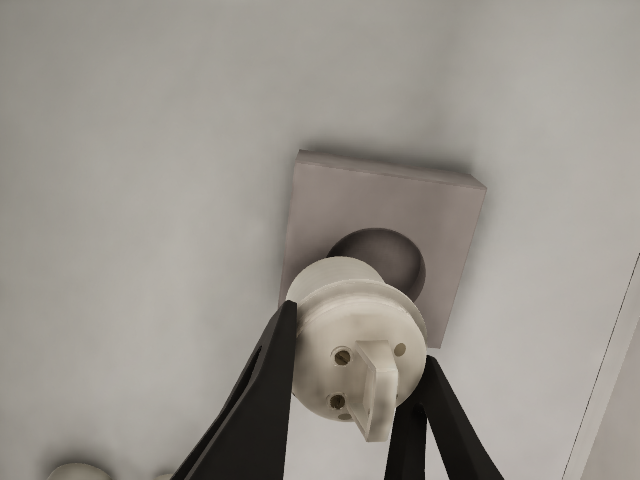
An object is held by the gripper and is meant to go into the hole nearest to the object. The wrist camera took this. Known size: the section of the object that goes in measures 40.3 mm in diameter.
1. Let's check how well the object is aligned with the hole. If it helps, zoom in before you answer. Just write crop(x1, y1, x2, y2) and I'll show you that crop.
crop(130, 140, 430, 440)
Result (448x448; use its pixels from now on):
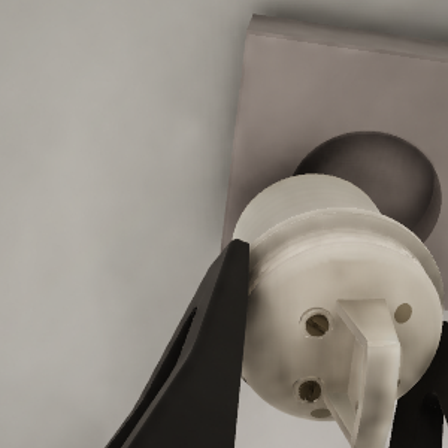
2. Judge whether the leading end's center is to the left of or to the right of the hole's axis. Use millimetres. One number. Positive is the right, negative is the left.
-15.6
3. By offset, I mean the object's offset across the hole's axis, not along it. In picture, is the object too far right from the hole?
No
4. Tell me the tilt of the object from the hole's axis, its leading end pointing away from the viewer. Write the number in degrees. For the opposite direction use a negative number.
1
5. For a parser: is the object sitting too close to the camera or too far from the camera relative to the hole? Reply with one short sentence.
It is too far from the camera.
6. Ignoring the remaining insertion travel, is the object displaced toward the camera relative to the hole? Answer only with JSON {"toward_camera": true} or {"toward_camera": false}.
{"toward_camera": false}
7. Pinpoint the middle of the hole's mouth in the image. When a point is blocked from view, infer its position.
(363, 203)
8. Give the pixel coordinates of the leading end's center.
(308, 244)
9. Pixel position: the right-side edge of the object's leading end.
(383, 231)
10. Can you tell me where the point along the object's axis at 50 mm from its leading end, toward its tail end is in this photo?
(352, 369)
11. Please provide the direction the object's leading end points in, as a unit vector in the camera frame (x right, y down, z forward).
[-0.13, -0.34, 0.93]
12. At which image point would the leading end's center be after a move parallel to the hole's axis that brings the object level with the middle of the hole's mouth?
(308, 229)
